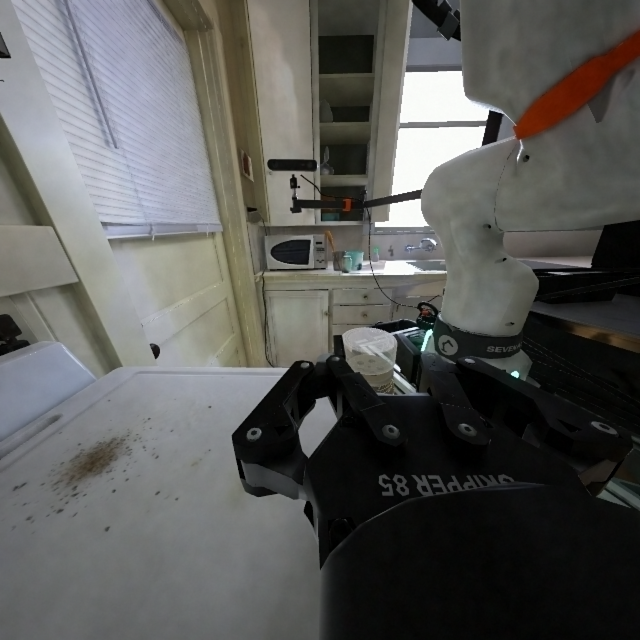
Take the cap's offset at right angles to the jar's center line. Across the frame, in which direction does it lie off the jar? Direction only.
left

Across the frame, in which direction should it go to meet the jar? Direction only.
right

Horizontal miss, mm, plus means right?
-2.3 mm
